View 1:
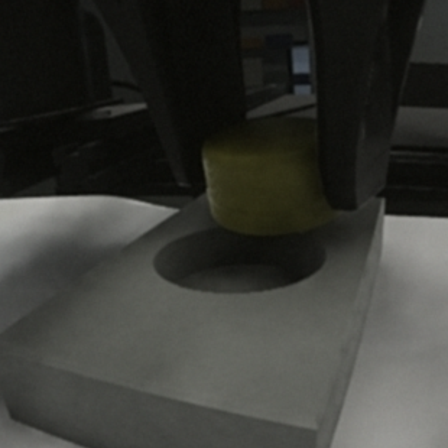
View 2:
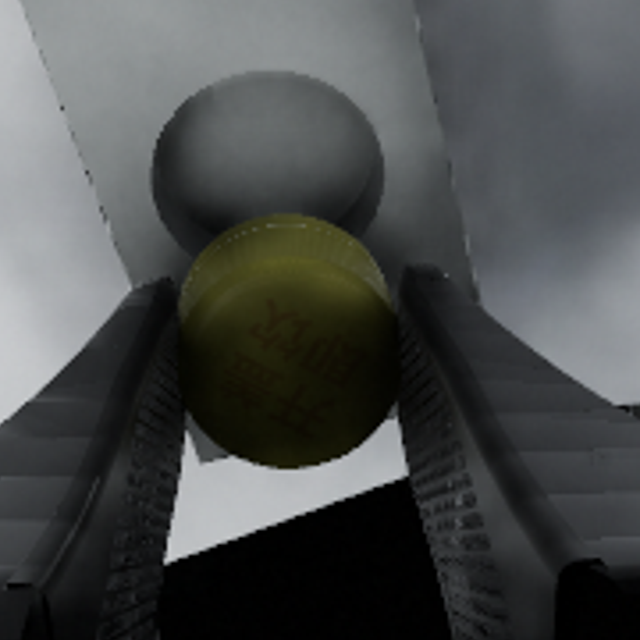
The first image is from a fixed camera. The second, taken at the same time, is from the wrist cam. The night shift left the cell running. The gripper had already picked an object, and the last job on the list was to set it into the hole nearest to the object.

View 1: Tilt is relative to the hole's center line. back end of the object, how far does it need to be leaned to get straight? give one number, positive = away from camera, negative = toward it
+8.0°
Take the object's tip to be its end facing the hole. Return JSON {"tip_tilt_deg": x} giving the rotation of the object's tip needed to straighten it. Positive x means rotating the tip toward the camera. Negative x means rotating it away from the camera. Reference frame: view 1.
{"tip_tilt_deg": 8.0}
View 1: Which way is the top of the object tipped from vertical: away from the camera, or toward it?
toward
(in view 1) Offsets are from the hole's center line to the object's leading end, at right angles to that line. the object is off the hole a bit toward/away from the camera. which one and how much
away, 17.3 mm
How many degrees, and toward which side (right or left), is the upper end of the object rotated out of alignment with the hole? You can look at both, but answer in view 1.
5.2° to the left
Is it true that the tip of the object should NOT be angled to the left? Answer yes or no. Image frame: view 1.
no
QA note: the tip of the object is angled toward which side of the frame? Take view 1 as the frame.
Right
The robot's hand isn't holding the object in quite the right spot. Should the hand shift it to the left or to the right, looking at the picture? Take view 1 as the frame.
It should shift it to the left.
